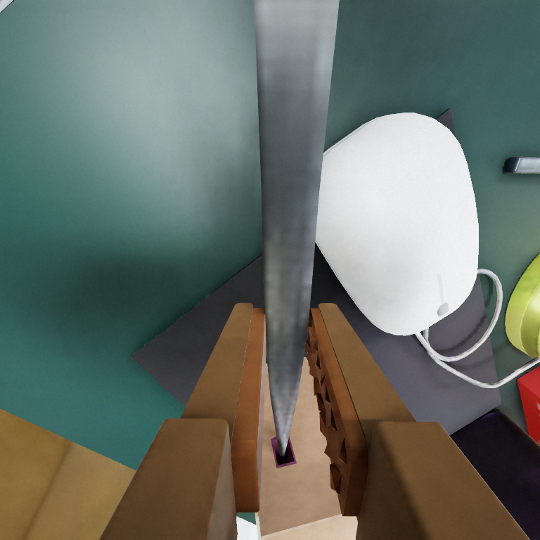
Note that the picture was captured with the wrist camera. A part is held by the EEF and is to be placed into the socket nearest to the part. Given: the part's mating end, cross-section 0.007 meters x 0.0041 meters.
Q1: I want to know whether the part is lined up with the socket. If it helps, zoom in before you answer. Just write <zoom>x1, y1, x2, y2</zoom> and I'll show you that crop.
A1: <zoom>230, 390, 340, 500</zoom>
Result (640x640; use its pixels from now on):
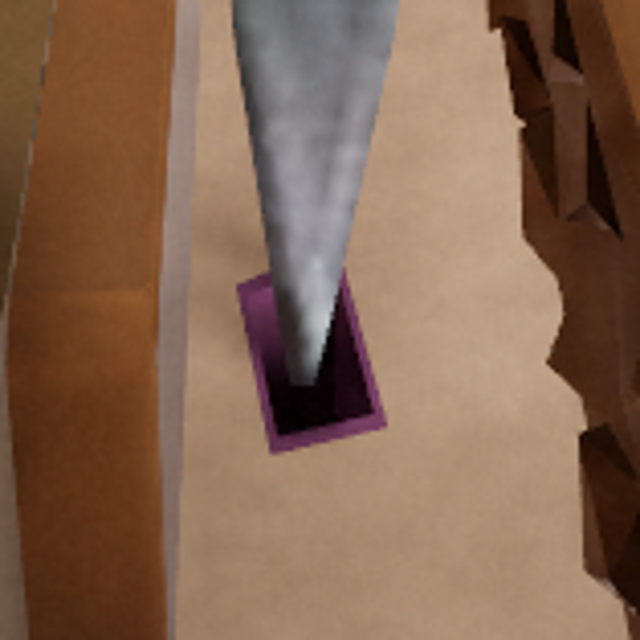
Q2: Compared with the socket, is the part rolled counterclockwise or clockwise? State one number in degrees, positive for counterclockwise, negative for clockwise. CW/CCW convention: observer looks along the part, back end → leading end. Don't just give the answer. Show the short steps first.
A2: Across its leading end, its midline runs from (287, 324) to (314, 324)
Matched to the socket, that would run from (287, 327) to (314, 321)
So it's rolled about 13° clockwise
=> -13
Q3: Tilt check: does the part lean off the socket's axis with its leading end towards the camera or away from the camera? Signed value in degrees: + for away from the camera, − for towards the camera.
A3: 10
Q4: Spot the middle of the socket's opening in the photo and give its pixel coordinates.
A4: (308, 350)
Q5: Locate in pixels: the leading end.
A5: (301, 324)
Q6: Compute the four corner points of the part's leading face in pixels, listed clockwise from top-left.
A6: (286, 266), (312, 267), (315, 385), (288, 385)
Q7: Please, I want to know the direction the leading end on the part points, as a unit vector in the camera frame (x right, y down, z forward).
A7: [0.01, 0.83, 0.56]
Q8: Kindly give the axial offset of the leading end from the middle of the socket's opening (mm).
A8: 1.8
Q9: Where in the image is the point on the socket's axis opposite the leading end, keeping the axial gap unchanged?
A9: (308, 333)
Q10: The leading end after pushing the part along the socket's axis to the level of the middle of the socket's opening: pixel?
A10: (300, 341)
